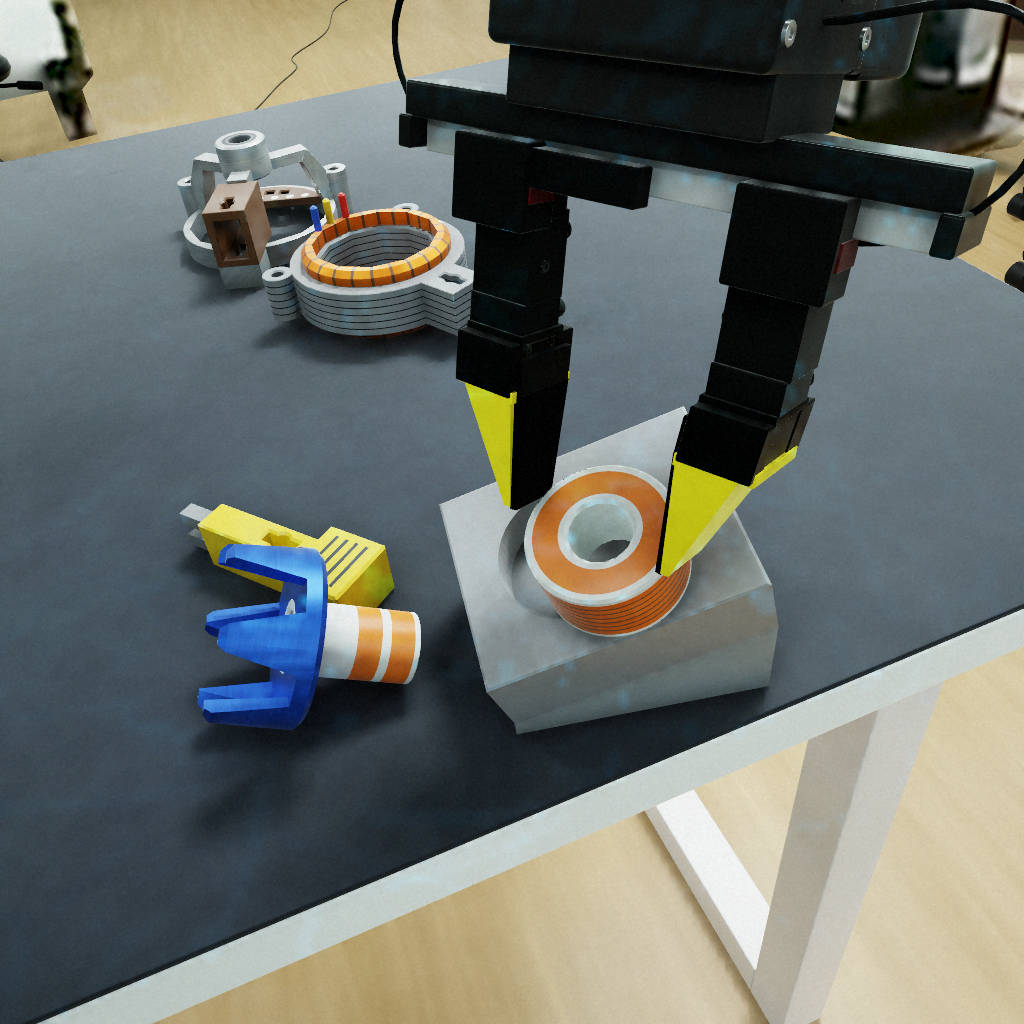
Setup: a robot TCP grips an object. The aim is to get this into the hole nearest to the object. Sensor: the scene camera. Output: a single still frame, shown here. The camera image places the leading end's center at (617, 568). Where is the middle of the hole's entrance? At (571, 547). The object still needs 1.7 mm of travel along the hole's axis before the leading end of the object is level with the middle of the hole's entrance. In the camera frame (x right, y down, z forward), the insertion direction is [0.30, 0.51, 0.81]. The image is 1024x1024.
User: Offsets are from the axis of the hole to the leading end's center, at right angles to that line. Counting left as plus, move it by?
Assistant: 9.5 mm

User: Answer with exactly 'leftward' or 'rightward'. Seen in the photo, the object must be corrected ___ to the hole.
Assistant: leftward

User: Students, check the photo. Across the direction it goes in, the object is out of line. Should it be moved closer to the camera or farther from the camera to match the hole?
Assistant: Farther

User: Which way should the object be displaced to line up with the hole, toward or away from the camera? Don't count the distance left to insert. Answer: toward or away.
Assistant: away
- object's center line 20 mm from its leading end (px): (602, 536)
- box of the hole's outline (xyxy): [498, 482, 648, 618]
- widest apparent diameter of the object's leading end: 148 px
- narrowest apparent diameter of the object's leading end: 129 px
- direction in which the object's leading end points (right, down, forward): [0.30, 0.50, 0.81]
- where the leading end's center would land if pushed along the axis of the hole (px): (618, 571)
